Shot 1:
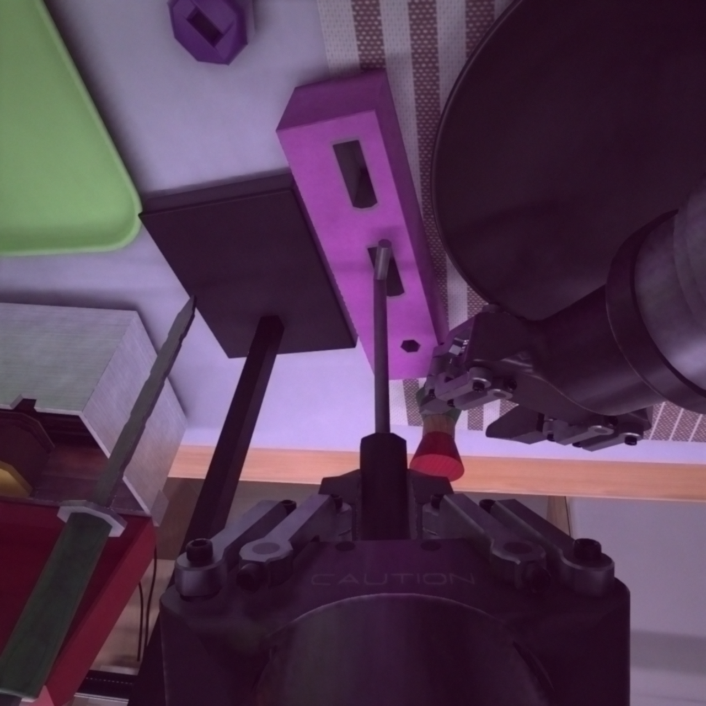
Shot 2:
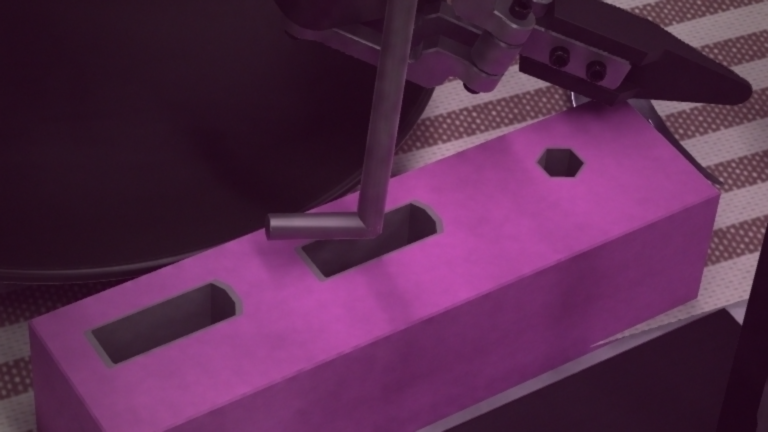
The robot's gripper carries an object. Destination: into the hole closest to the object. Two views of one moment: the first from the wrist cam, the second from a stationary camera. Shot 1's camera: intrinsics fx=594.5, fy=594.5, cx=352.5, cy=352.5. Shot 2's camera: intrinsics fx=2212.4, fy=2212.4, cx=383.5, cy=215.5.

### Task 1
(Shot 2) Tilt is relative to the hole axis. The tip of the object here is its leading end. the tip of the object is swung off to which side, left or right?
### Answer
left

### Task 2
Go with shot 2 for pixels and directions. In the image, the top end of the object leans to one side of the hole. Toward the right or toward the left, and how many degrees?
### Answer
Toward the right, 4°

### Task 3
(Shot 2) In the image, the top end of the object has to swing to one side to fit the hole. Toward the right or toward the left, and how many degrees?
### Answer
Toward the left, 4°

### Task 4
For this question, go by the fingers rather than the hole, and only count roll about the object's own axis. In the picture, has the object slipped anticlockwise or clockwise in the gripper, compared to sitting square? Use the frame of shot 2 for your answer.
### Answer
clockwise

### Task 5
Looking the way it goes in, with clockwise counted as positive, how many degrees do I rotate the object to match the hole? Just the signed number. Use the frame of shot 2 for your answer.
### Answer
-21

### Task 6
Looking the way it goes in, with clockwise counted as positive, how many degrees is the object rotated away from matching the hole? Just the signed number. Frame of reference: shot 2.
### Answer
+21

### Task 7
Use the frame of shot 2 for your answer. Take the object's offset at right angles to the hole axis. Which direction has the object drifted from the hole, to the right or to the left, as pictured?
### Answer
It has drifted to the left.

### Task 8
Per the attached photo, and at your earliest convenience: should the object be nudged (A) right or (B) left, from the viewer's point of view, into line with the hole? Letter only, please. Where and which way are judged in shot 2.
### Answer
A

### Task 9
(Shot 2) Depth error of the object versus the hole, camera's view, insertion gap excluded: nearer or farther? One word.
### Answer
nearer

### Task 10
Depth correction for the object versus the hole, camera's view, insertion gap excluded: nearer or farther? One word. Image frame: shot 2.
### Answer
farther

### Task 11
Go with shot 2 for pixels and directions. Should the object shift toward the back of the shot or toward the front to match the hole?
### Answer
Toward the back

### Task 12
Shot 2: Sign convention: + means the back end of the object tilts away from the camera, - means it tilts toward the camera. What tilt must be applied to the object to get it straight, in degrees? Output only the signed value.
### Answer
-9
